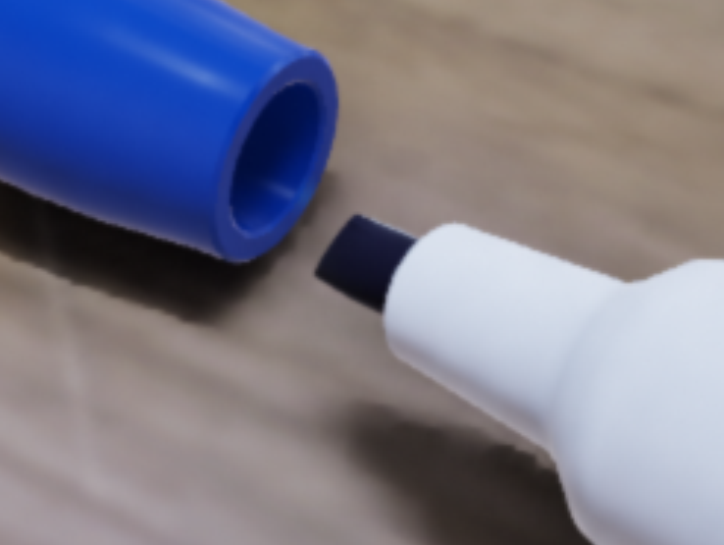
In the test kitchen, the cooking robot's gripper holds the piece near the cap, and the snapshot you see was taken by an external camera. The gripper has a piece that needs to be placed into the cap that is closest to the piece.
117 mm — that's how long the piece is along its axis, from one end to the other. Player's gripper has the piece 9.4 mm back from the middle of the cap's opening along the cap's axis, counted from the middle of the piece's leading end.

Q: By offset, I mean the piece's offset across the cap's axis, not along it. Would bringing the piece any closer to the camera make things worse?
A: Yes

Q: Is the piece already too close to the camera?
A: Yes

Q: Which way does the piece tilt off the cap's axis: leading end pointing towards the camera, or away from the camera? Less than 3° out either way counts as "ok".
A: Away

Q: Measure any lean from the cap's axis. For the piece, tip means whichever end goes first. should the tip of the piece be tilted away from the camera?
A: no

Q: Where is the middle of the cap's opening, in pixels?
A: [278, 158]

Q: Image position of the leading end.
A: [318, 252]

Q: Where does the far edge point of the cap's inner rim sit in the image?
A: [309, 173]

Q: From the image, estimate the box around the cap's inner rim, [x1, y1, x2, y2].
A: [233, 84, 322, 232]

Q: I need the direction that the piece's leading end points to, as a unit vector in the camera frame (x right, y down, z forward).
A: [-0.74, -0.32, 0.60]

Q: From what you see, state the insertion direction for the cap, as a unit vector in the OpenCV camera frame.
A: [-0.83, -0.34, 0.44]

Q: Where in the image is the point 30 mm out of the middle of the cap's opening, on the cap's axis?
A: [680, 329]

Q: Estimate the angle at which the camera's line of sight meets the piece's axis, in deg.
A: 55

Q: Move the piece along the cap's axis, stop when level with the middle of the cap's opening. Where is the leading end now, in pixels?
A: [196, 198]

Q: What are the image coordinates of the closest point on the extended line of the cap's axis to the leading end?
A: [396, 208]
